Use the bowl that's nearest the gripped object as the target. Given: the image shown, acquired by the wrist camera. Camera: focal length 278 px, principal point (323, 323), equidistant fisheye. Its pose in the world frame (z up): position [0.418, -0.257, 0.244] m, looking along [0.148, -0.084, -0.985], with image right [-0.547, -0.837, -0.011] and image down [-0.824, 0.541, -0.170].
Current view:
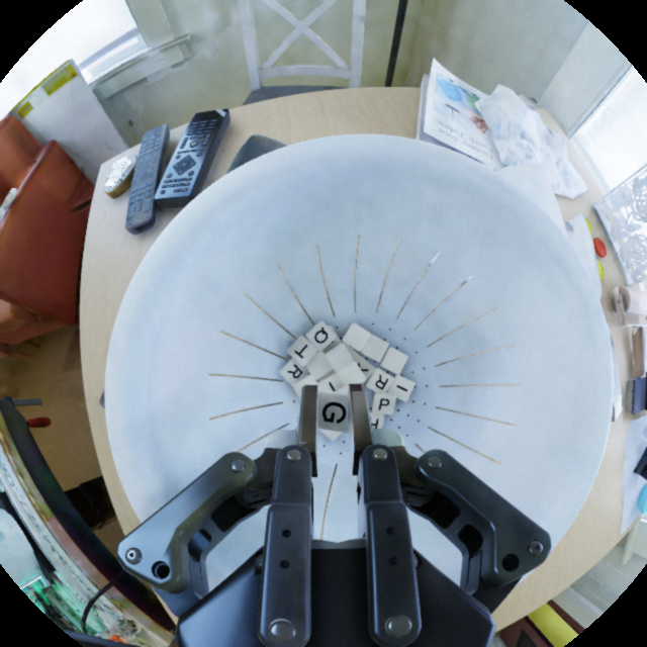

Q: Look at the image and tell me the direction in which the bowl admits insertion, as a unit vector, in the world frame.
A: [0.00, 0.00, -1.00]
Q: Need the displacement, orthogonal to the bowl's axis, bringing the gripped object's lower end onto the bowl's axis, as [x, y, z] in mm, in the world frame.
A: [-11.4, -24.2, 0.0]
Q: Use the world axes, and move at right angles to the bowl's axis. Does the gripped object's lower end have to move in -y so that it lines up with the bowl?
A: yes
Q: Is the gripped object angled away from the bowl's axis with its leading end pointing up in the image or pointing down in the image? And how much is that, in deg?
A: Hard to tell from this view: somewhere between 25° up and 5° down. A closer look or another angle would help.
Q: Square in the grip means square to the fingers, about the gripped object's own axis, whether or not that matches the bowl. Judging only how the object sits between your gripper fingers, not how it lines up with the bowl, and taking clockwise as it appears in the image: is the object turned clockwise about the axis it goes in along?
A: Yes
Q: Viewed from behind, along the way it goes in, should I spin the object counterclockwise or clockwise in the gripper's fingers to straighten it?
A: counterclockwise
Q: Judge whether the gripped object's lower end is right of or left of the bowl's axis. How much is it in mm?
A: 26.5 mm left
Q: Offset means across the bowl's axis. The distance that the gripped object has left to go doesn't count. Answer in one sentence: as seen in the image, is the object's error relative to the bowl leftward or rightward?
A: Its error is leftward.
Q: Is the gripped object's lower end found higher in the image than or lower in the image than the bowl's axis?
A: lower
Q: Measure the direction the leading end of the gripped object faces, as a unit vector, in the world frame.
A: [0.03, -0.02, -1.00]
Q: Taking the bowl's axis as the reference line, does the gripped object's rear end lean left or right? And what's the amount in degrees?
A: Can't tell exactly from this view: probably between 12° left and 19° right. A closer look or another angle would help.
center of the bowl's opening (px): (377, 398)
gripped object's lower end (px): (334, 410)
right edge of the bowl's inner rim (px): (521, 386)
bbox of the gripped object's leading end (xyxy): [311, 389, 356, 431]
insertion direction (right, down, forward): [0.01, 0.17, 0.99]
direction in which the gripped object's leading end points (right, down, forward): [0.01, 0.13, 0.99]
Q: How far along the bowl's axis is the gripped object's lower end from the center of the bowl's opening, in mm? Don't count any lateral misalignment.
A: Unclear when looking along the axis: probably 16 to 34 mm. A look from the side would settle it.
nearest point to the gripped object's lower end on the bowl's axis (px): (385, 402)
